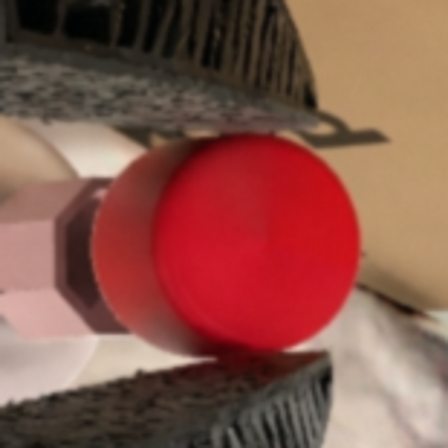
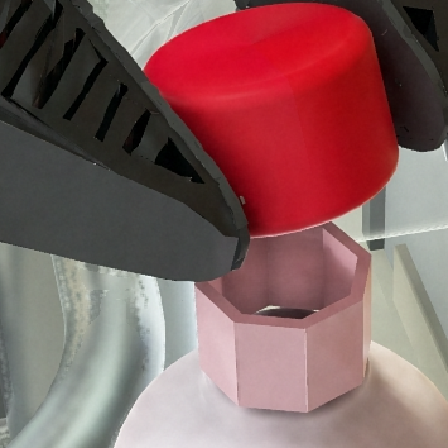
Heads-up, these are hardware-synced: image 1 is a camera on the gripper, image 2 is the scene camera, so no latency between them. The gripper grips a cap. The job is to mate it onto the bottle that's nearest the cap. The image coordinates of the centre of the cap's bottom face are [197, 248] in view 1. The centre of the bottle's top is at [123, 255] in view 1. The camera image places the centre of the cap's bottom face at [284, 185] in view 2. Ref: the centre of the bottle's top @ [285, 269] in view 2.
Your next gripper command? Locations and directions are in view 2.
Tilt the cap's rear end 10 degrees to the right and 12 degrees nearer to the camera, pivoting on its leading end. Then slide it straight on.
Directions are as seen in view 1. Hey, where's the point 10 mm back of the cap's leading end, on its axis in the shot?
[241, 244]
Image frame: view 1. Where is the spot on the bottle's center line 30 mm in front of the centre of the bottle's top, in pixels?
[323, 239]
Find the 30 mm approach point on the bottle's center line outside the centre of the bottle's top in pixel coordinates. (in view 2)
[275, 27]
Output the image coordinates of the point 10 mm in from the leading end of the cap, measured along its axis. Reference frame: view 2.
[263, 96]
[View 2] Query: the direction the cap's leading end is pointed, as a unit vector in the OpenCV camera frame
[0.22, 0.88, 0.42]
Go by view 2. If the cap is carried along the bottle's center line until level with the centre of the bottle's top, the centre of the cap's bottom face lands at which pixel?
[287, 270]
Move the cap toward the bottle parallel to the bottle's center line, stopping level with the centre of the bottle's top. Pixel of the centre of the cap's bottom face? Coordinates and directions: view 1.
[126, 254]
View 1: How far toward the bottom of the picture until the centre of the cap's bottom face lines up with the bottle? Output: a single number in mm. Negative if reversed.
0.1
